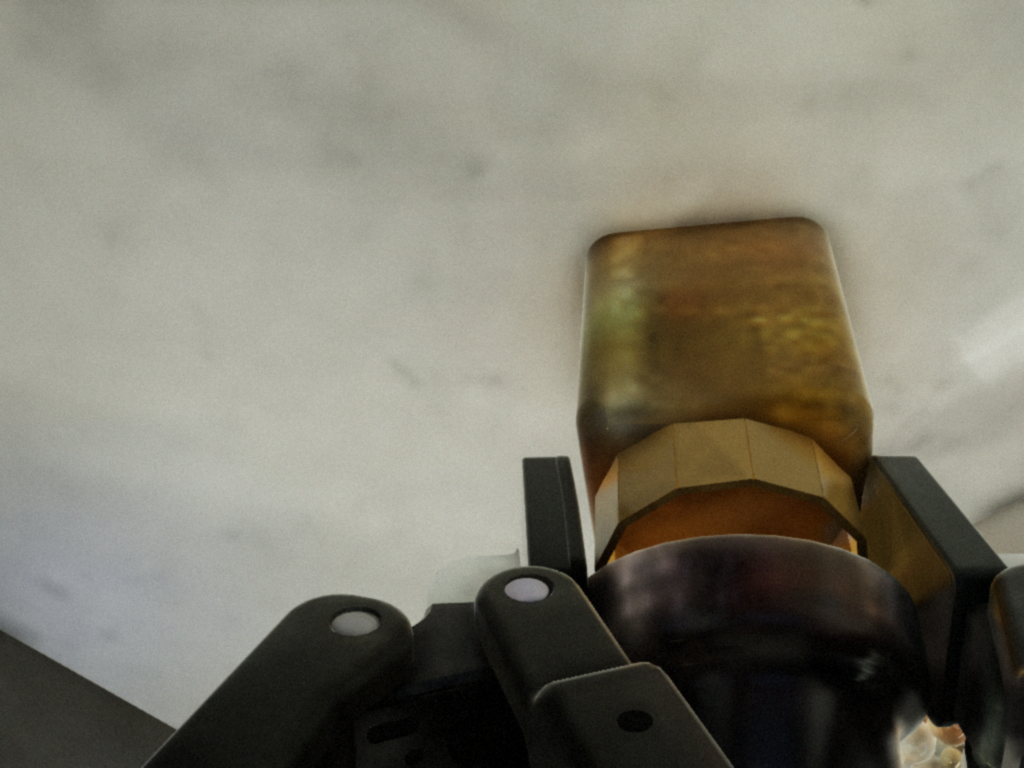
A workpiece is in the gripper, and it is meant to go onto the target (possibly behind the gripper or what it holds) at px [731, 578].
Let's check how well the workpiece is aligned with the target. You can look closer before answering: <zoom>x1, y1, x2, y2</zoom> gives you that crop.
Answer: <zoom>434, 178, 1024, 768</zoom>
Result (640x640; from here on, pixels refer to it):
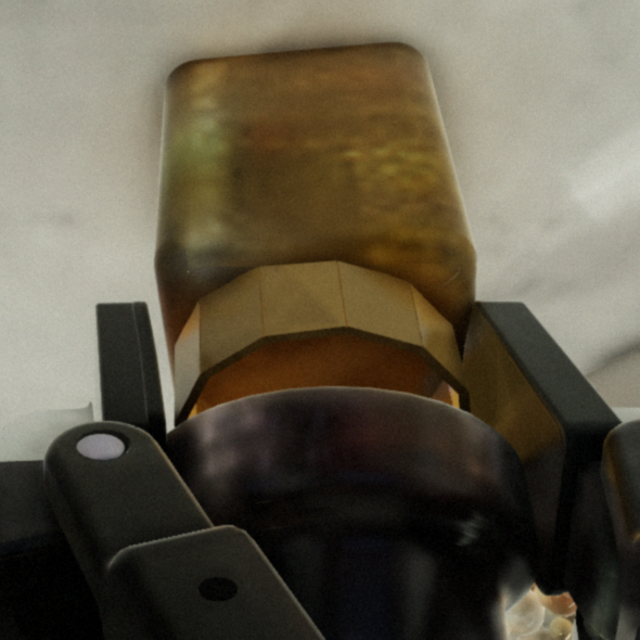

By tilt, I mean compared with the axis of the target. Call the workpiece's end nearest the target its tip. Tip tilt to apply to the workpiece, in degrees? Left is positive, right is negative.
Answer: +2°

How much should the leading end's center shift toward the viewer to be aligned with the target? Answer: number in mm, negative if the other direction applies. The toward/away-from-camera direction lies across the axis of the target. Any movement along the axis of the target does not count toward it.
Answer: -3.4

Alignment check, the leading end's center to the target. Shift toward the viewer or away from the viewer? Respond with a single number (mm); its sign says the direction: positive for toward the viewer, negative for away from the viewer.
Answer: -3.4

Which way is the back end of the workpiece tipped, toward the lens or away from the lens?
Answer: Away from the lens

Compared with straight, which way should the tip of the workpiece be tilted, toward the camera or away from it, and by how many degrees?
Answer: Away from the camera, 10°

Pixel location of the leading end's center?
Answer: [325, 472]

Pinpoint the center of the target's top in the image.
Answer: [322, 433]

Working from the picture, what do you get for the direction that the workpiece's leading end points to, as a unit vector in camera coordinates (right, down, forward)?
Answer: [0.06, -0.76, 0.65]

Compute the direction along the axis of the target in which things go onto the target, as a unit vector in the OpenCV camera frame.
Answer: [0.06, -0.62, 0.78]

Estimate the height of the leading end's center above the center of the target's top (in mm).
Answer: 9.3 mm

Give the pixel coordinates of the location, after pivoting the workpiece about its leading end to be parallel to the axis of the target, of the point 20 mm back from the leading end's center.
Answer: [341, 612]

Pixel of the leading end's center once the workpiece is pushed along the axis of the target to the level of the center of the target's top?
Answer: [319, 416]

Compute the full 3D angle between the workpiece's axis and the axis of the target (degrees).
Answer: 11°
